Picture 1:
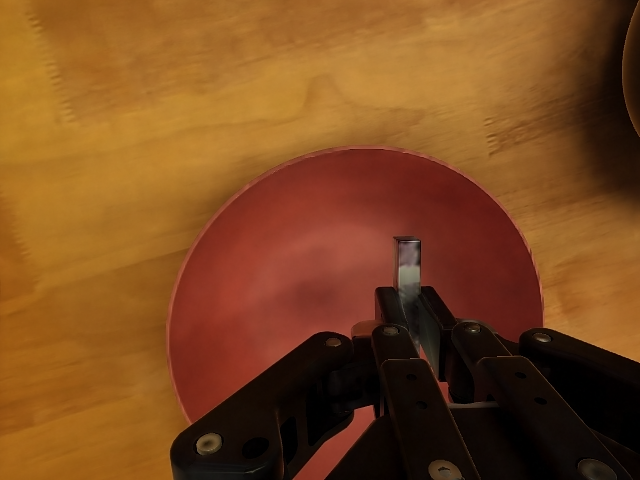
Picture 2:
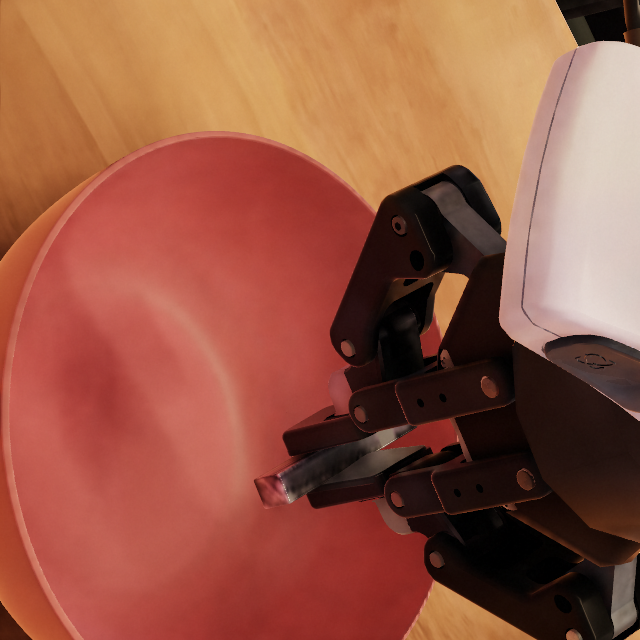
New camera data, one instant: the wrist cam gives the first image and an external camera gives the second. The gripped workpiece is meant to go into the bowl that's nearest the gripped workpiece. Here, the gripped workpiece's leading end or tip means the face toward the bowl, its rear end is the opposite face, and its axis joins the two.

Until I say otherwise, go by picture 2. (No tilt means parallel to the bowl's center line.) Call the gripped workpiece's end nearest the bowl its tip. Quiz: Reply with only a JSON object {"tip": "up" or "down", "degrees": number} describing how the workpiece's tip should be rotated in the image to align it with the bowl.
{"tip": "up", "degrees": 4}
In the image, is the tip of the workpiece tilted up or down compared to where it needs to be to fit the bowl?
down
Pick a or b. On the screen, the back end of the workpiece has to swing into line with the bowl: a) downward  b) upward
a
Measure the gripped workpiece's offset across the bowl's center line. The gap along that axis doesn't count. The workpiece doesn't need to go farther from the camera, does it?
No, it doesn't.
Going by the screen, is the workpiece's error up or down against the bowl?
The error is down on the screen.
